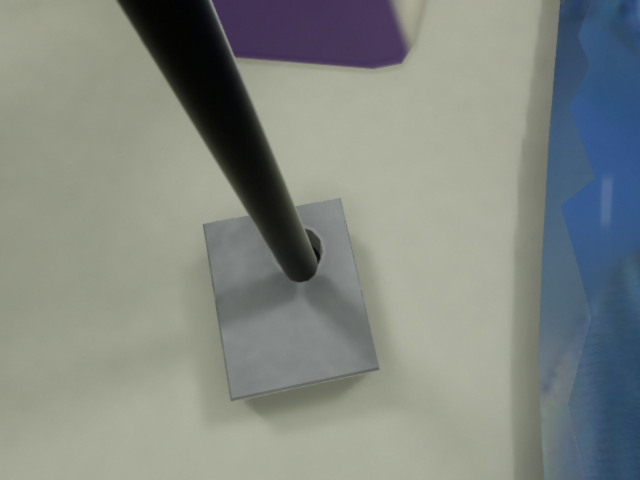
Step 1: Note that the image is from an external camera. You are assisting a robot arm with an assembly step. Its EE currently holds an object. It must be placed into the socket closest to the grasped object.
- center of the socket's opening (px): (298, 250)
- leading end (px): (300, 265)
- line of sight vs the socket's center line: 14.1°
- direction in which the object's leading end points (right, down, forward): [0.13, 0.35, 0.93]
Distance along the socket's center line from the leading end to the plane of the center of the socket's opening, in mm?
Can't tell exactly from nearly end-on: roughly 3 to 19 mm. A side view would help.
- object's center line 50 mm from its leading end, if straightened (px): (294, 198)
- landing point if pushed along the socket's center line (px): (301, 274)
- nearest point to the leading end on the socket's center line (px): (297, 239)
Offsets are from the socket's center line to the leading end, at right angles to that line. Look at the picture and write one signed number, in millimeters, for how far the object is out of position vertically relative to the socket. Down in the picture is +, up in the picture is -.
+6.7 mm
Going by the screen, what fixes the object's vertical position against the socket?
Bring it higher
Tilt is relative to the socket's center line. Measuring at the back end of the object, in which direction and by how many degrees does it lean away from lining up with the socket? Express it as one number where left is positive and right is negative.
+8.0°
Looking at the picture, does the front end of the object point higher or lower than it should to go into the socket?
lower
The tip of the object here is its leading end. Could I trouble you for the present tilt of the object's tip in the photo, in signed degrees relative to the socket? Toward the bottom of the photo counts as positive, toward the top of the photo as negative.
+5.7°
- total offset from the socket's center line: 6.8 mm
